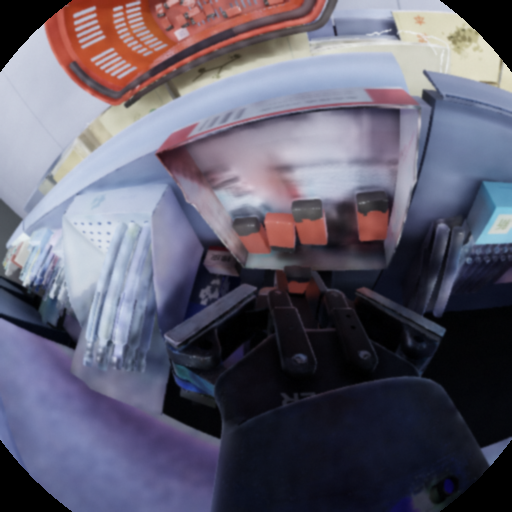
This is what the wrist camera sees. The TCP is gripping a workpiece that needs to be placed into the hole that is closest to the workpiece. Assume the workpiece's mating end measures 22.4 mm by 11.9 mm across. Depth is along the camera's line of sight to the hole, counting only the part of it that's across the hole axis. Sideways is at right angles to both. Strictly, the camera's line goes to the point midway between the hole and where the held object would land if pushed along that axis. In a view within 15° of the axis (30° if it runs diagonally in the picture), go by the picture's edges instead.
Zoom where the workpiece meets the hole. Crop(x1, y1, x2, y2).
crop(240, 220, 340, 320)
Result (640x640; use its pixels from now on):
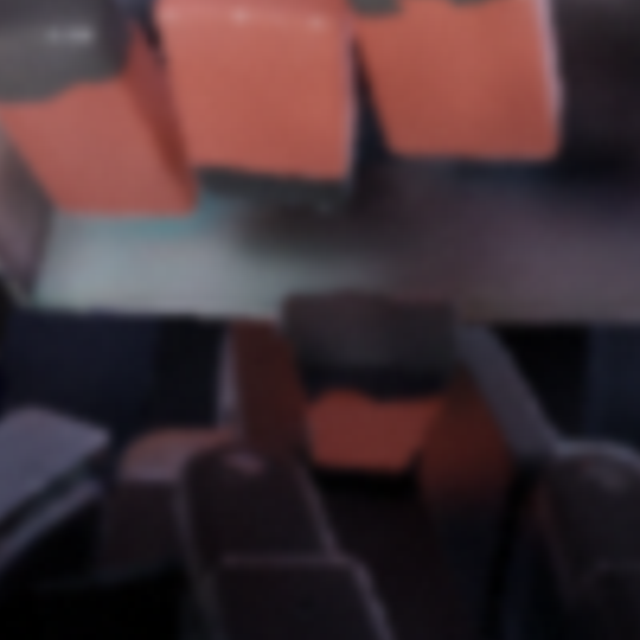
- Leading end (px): (329, 431)
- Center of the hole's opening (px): (340, 453)
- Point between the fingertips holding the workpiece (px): (351, 395)
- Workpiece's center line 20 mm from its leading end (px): (347, 389)
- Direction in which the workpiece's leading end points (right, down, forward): [0.04, 0.40, 0.91]
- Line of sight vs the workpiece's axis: 17°
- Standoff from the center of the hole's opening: 7 mm
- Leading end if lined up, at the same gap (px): (330, 436)
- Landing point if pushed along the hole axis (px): (339, 448)
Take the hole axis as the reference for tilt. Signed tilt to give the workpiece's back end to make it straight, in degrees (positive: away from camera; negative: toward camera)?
+16°
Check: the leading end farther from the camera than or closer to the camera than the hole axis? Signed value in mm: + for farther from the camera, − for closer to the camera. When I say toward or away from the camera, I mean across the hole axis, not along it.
1
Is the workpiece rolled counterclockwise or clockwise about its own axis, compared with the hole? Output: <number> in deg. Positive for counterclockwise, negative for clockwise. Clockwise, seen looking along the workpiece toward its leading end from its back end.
7
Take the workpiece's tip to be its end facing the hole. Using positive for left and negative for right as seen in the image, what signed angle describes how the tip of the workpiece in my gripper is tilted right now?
13°
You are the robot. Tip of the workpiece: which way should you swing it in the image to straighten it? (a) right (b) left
a
